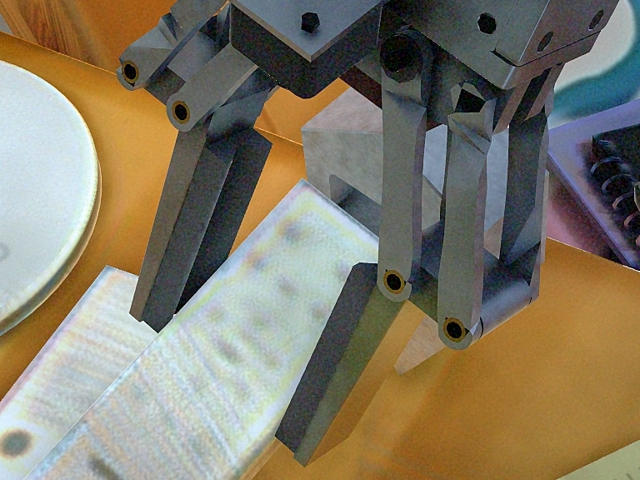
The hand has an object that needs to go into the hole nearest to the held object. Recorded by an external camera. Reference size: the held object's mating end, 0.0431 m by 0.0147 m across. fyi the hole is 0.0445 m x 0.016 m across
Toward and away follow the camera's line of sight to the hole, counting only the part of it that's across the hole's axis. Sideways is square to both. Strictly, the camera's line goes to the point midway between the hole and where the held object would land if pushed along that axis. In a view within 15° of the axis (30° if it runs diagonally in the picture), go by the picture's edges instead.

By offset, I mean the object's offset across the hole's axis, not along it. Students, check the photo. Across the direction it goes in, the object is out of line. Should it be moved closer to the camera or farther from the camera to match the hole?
Closer

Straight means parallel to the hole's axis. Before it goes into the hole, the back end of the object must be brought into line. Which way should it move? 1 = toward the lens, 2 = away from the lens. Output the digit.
1

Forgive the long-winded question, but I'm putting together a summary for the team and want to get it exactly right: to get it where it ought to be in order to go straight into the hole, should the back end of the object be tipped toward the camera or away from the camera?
Toward

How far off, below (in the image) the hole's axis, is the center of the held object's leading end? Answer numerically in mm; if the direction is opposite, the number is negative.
-4.6

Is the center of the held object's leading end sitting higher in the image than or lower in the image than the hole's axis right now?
Higher

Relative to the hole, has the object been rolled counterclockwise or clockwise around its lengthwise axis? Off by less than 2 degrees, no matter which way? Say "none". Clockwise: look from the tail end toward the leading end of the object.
Clockwise

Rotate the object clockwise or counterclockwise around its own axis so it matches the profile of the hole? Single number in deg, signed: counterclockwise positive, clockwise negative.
+10

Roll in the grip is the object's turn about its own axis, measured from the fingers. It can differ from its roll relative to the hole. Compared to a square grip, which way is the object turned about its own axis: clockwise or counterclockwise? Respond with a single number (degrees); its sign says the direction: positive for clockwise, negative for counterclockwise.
0

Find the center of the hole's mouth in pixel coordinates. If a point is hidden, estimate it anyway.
[388, 226]

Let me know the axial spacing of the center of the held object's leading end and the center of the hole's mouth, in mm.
5.4 mm

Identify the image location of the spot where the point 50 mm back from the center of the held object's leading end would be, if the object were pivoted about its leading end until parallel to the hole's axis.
[236, 339]

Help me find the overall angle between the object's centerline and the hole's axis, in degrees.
18 degrees

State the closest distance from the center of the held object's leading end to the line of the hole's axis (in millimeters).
4.9 mm
